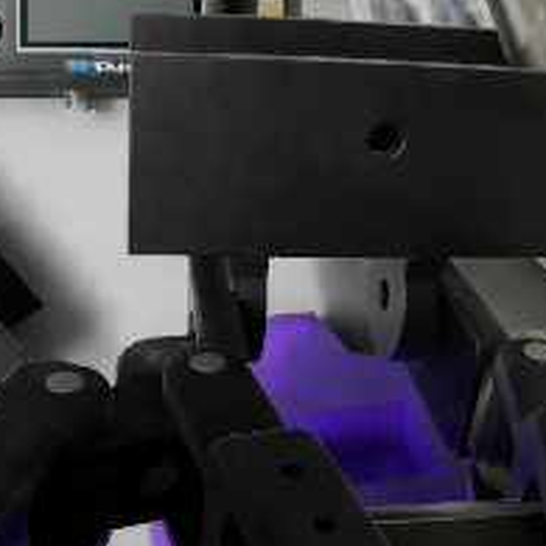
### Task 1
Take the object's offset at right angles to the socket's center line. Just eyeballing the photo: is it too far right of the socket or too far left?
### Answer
It's too far left.
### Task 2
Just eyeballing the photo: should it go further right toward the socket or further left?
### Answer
It should go further right.
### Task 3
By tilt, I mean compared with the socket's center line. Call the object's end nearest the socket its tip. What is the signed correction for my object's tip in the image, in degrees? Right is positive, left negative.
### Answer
9°
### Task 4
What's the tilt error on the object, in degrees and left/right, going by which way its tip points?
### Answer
9° left
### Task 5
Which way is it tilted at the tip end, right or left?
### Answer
left
